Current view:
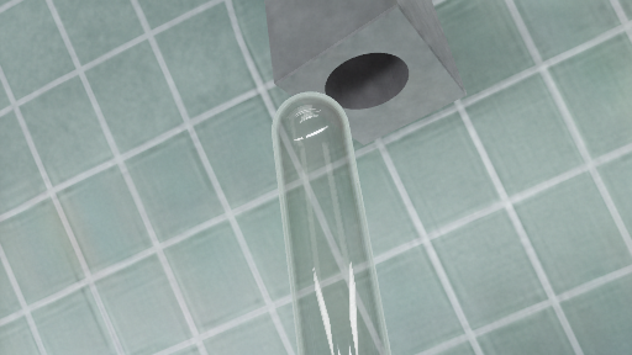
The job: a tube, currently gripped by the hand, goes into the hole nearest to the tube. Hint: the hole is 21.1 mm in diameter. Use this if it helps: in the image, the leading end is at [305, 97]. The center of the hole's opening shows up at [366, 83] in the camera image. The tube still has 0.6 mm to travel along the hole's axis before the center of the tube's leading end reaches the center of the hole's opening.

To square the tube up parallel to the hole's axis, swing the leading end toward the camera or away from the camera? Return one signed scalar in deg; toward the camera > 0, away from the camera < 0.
-9

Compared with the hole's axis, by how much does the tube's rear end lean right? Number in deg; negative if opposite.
-1

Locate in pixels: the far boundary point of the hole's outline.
[369, 108]

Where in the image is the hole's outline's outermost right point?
[409, 74]

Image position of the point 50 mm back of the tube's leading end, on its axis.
[336, 302]

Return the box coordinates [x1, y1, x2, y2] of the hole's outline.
[325, 52, 408, 109]

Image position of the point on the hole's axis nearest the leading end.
[367, 85]

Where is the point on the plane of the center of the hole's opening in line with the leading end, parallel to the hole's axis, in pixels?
[305, 95]
